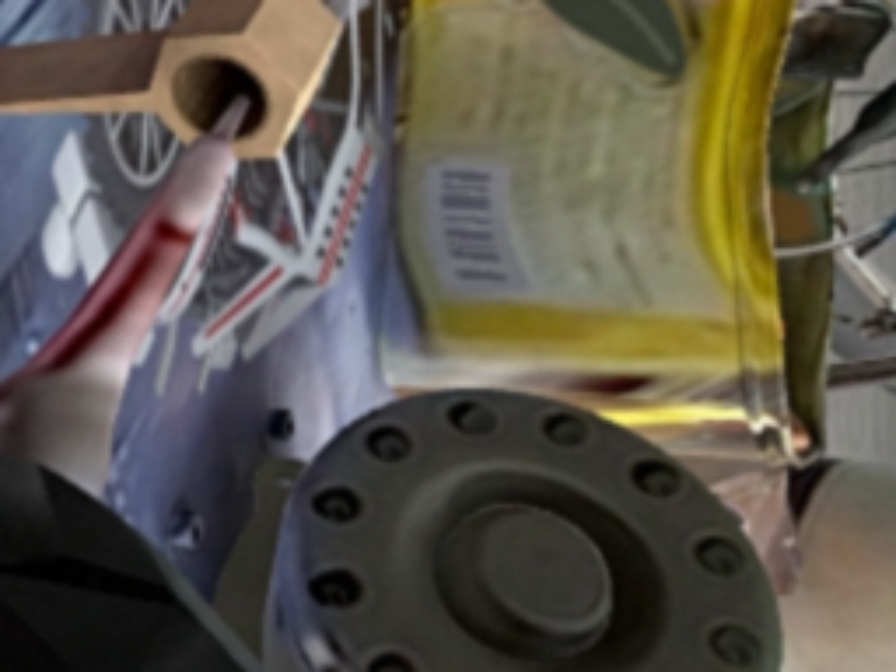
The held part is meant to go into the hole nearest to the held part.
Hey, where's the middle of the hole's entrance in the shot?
(220, 98)
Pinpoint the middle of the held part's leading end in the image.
(243, 99)
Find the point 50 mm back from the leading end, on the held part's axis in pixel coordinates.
(74, 385)
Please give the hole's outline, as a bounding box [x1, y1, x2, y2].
[176, 58, 265, 138]
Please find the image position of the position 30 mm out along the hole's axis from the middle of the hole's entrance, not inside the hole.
(122, 251)
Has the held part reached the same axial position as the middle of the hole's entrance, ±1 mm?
Yes
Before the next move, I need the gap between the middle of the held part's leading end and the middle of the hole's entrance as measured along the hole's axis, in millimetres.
0.6 mm
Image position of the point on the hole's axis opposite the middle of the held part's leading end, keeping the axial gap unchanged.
(218, 101)
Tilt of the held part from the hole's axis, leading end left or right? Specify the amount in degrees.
Left, 1°
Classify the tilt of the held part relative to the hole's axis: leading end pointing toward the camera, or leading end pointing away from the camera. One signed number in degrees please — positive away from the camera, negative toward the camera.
0
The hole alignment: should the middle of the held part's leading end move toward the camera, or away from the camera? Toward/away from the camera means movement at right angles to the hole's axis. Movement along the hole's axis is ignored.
Away
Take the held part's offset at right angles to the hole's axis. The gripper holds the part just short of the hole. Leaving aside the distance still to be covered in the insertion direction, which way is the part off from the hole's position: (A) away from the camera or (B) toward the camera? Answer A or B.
B
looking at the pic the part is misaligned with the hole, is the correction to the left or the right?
to the left
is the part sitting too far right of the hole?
yes
